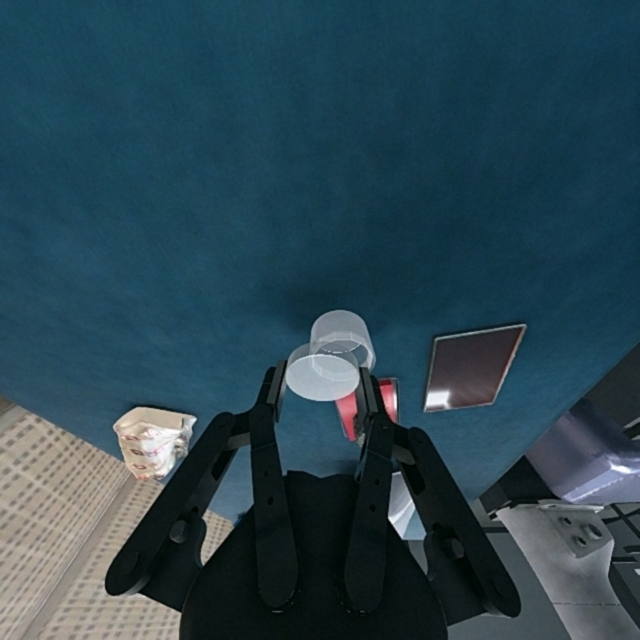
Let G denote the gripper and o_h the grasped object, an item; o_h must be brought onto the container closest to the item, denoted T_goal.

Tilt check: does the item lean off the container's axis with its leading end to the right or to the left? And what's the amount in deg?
1° right
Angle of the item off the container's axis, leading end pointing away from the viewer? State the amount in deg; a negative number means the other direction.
-1
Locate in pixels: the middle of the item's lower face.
(322, 367)
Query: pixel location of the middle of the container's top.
(341, 361)
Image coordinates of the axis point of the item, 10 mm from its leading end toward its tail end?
(322, 378)
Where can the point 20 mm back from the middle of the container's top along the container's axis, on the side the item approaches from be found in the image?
(344, 383)
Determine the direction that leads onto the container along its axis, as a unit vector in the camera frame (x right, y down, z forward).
[0.01, -0.57, 0.82]
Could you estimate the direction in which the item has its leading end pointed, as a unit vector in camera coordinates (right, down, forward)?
[0.04, -0.59, 0.81]
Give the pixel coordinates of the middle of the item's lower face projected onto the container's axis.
(342, 364)
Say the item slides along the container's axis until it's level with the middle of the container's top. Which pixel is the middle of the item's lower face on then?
(322, 364)
